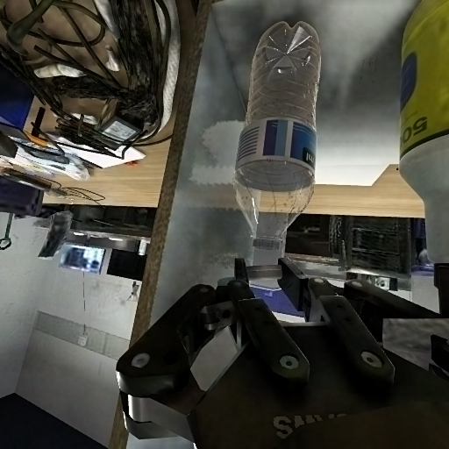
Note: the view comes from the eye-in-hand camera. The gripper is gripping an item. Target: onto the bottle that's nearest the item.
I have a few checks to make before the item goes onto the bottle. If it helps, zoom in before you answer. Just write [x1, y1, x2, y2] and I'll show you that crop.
[220, 190, 320, 290]
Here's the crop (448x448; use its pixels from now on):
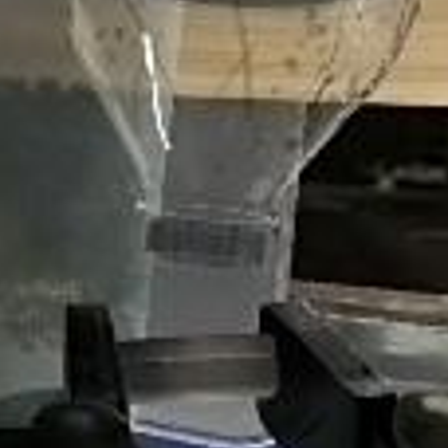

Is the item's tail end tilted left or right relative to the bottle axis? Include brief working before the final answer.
Leading end at (190, 339)
10 mm back along its center line: (196, 402)
If it were straight, that would be at (184, 402)
The difference has a component of 12.1 px right
At about 6.36 px/mm, that's 12.1 / 6.36 = 1.9 mm
Its tail end leans asin(1.9 / 10) = 11° that way, so its leading end points left
Final answer: Right
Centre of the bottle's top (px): (201, 260)
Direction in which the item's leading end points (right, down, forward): [-0.05, -0.97, 0.23]
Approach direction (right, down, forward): [0.14, -0.97, 0.18]

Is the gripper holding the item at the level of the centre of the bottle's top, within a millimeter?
No
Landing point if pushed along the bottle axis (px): (200, 252)
